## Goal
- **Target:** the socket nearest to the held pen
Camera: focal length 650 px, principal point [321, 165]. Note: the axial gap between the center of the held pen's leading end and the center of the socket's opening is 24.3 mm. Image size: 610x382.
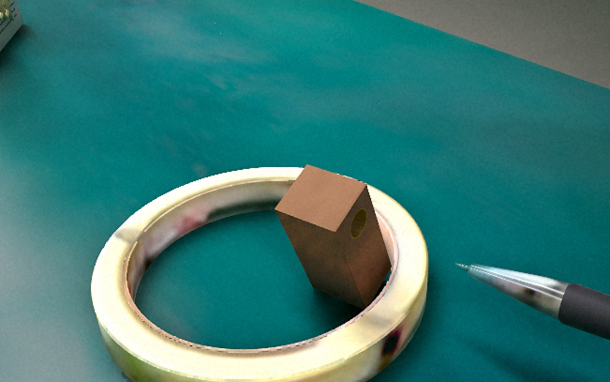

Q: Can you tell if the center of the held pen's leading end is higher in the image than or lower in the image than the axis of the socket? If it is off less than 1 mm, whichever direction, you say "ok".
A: lower
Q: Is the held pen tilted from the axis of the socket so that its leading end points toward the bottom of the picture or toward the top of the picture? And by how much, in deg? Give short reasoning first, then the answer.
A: Leading end at [456, 263]
30 mm back along its center line: [582, 308]
If it were straight, that would be at [582, 309]
The difference has a component of 1.6 px toward the top of the picture
At about 4.55 px/mm, that's 1.6 / 4.55 = 0.4 mm
Its rear end leans asin(0.4 / 30) = 1° that way, so its leading end points toward the bottom of the picture
=> 1 degree down
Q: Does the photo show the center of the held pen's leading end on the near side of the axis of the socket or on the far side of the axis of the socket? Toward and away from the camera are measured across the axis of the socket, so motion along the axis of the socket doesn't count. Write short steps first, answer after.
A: Leading end at [456, 263], socket at [358, 223]
Gap along the axis ≈ 24.3 mm
Pushed straight in, it lands at [370, 232]
Its miss has a component of 14.3 px to the far side
Scale that way ≈ 1.64 px/mm
Offset = 14.3 / 1.64 = 8.7 mm
=> far side
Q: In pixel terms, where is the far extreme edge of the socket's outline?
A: [364, 225]
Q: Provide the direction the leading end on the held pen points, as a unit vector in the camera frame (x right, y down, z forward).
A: [-0.82, -0.25, 0.51]
